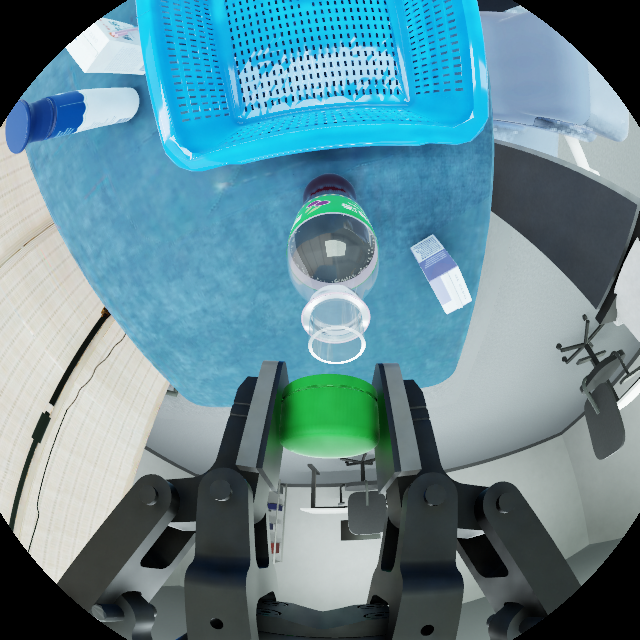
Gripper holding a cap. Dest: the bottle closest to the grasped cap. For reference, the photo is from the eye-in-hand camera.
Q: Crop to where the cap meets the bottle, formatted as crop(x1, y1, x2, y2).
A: crop(180, 220, 450, 490)
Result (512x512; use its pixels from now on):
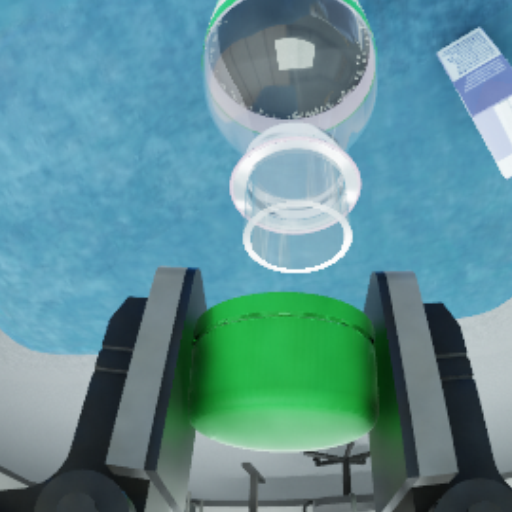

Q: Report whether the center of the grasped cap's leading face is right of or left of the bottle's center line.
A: left

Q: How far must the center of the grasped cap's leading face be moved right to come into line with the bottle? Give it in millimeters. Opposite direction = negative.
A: 3.0

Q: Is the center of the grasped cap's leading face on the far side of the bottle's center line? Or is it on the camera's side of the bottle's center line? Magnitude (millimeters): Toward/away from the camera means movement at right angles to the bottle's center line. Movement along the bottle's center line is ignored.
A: camera's side, 10.5 mm

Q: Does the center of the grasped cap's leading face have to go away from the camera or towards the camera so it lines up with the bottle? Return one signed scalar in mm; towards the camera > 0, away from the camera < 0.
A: -10.5

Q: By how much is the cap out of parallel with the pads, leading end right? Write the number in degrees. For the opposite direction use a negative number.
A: -1

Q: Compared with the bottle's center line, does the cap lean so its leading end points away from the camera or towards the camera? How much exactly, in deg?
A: towards, 3°
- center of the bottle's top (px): (297, 240)
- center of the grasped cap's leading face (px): (284, 337)
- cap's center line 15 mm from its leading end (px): (282, 421)
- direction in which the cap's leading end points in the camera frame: [0.03, -0.72, 0.69]
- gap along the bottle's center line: 31.3 mm
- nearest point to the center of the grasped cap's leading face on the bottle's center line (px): (301, 364)
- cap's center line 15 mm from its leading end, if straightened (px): (284, 419)
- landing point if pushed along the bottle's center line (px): (282, 207)
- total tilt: 3°
